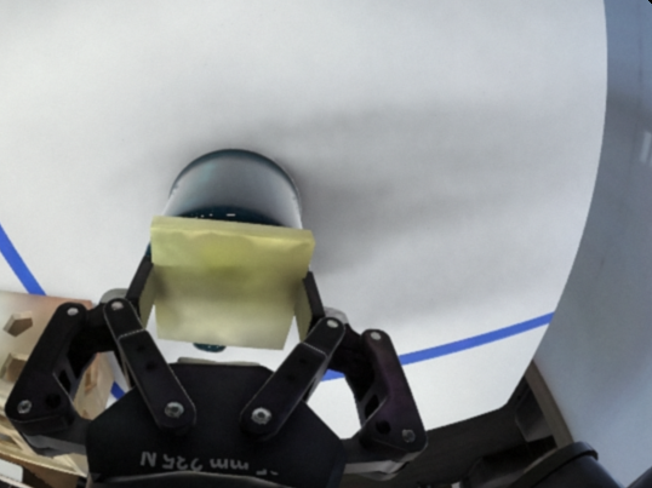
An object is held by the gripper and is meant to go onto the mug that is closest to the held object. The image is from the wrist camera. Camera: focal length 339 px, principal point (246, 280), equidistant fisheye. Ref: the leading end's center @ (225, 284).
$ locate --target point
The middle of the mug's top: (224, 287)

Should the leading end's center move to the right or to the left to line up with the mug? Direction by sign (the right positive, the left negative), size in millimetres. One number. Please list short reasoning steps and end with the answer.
Leading end at (225, 284), mug at (224, 287)
Gap along the axis ≈ 2.5 mm
Pushed straight on, it lands at (225, 281)
Its miss has a component of 0.2 px to the right
Scale that way ≈ 1.81 px/mm
Offset = 0.2 / 1.81 = 0.1 mm
Answer: -0.1
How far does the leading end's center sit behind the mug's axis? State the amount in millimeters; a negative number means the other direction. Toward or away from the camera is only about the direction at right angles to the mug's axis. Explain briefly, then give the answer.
Leading end at (225, 284), mug at (224, 287)
Gap along the axis ≈ 2.5 mm
Pushed straight on, it lands at (225, 281)
Its miss has a component of 6.1 px toward the viewer
Scale that way ≈ 1.39 px/mm
Offset = 6.1 / 1.39 = 4.4 mm
Answer: -4.4
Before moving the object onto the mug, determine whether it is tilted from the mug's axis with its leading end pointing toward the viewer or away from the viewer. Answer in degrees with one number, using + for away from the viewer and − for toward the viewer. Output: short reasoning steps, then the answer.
If it were straight, the object would be seen about 40° from end-on
It's seen about 39° from end-on
Its tail end leans 40 - 39 = 1° toward the viewer, so its leading end points away from the viewer
Answer: 1
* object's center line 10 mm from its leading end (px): (223, 296)
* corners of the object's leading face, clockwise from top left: (153, 212), (311, 230), (280, 338), (158, 325)
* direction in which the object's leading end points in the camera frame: [0.02, -0.62, 0.78]
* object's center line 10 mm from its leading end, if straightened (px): (223, 296)
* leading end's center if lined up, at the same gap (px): (224, 290)
